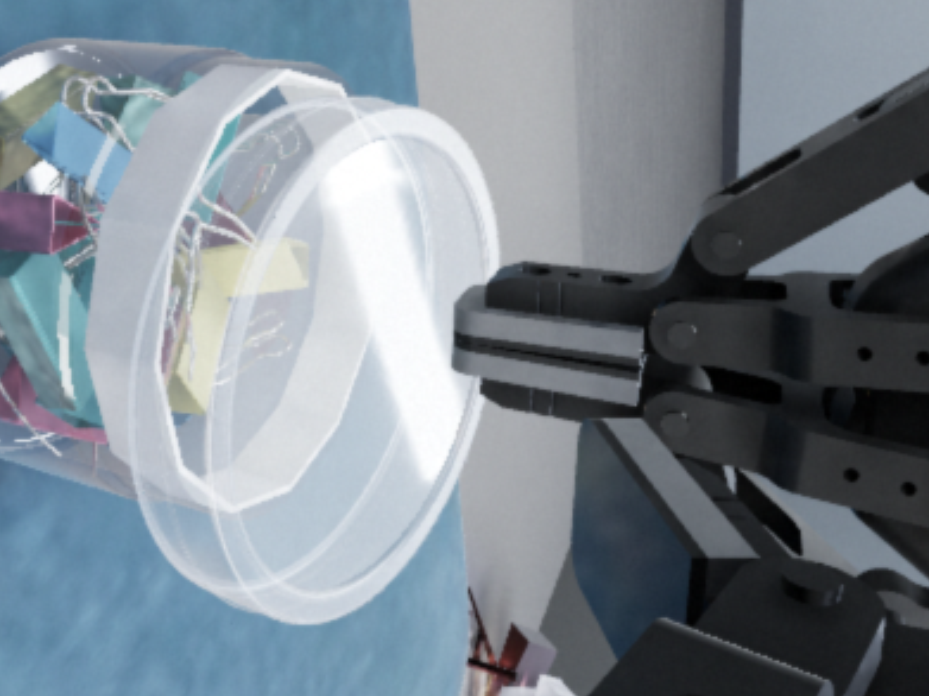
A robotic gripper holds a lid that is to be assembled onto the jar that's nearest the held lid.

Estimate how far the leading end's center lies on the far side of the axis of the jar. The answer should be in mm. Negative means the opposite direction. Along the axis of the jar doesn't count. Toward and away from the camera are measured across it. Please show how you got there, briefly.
Leading end at (304, 341), jar at (288, 288)
Gap along the axis ≈ 7.4 mm
Pushed straight on, it lands at (273, 335)
Its miss has a component of 6.1 px to the near side
Scale that way ≈ 2.3 px/mm
Offset = 6.1 / 2.3 = 2.7 mm
Final answer: -2.7
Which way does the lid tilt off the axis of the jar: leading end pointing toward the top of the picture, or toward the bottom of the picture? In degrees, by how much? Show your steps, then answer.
Leading end at (304, 341)
10 mm back along its center line: (344, 352)
If it were straight, that would be at (347, 351)
The difference has a component of 2.3 px toward the bottom of the picture
At about 5.08 px/mm, that's 2.3 / 5.08 = 0.5 mm
Its tail end leans asin(0.5 / 10) = 3° that way, so its leading end points toward the top of the picture
Final answer: 3° up
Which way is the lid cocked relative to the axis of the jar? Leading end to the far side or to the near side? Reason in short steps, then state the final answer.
Leading end at (304, 341)
10 mm back along its center line: (344, 352)
If it were straight, that would be at (347, 351)
The difference has a component of 2.6 px to the near side
At about 2.14 px/mm, that's 2.6 / 2.14 = 1.2 mm
Its tail end leans asin(1.2 / 10) = 7° that way, so its leading end points to the far side
Final answer: Far side
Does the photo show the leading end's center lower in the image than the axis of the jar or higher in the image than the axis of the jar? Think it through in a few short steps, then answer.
Leading end at (304, 341), jar at (288, 288)
Gap along the axis ≈ 7.4 mm
Pushed straight on, it lands at (273, 335)
Its miss has a component of 48.7 px toward the bottom of the picture
Scale that way ≈ 4.83 px/mm
Offset = 48.7 / 4.83 = 10.1 mm
Final answer: Lower
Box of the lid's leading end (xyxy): [124, 95, 431, 592]
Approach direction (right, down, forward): [-0.87, -0.10, 0.49]
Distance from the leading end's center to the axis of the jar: 10.4 mm
